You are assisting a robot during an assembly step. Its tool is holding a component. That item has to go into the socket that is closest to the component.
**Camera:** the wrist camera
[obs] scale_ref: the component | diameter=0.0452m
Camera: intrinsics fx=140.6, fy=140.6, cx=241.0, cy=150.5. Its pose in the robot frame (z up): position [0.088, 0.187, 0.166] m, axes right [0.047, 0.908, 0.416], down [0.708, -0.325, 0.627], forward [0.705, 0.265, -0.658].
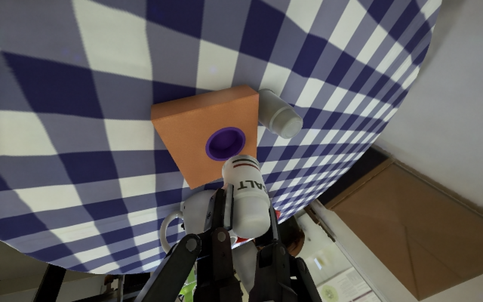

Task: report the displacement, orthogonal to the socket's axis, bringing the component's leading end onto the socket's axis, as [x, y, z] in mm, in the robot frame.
[-10.0, -3.0, 0.0]
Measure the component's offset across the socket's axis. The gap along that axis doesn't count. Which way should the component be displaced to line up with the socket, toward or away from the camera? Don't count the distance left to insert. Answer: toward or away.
toward
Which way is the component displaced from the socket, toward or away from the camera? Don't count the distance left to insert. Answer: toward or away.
away
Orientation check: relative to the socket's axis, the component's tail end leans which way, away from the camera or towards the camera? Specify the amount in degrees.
towards, 18°
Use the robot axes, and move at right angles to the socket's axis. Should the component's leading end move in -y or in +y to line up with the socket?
-y
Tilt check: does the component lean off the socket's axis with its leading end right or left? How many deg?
right, 12°
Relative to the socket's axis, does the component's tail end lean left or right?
left
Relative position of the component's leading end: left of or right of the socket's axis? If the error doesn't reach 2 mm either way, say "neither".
neither
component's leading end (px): (241, 170)
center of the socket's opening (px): (226, 145)
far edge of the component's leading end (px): (247, 183)
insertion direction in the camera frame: [-0.42, -0.63, 0.66]
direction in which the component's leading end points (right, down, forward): [-0.12, -0.51, 0.85]
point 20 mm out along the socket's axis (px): (232, 155)
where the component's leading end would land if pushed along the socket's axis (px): (229, 150)
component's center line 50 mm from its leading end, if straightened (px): (263, 208)
